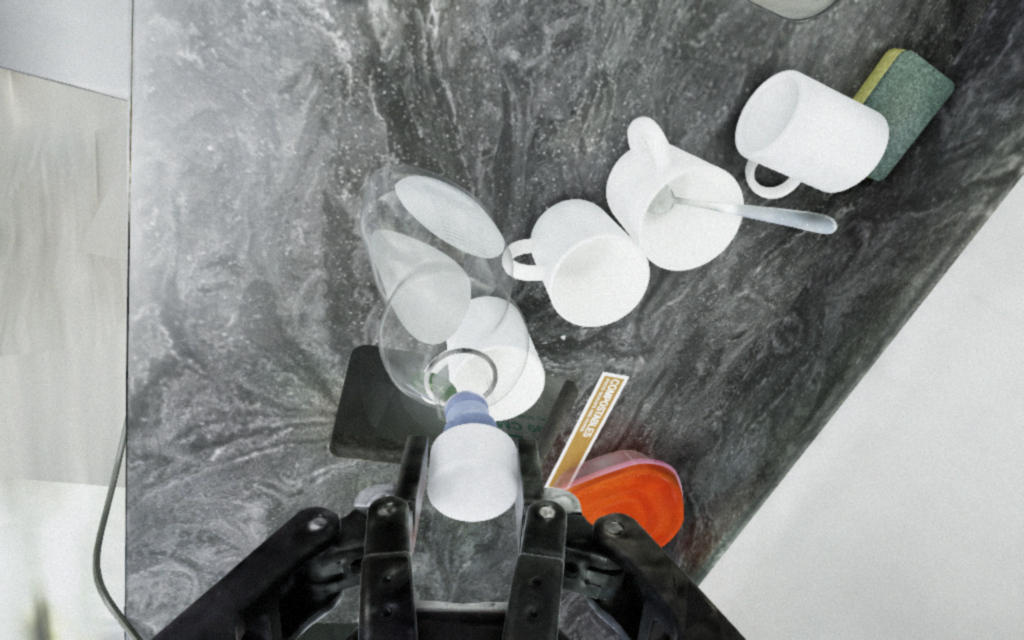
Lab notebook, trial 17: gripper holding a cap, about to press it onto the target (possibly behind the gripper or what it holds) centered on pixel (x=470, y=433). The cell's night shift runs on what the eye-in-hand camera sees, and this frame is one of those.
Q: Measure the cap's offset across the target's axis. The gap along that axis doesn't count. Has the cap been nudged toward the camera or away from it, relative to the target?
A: Away from it
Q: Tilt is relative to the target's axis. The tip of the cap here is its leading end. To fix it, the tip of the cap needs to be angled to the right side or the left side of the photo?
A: It needs to be angled to the left side.
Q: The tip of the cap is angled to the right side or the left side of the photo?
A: It is angled to the right side.
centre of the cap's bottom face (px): [473, 455]
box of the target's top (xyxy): [443, 412, 497, 453]
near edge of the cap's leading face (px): [469, 423]
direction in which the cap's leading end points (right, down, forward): [-0.04, -0.53, 0.85]
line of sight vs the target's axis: 44°
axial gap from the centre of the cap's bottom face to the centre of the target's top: 9.0 mm
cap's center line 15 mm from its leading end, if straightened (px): [478, 486]
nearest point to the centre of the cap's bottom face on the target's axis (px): [473, 450]
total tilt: 8°
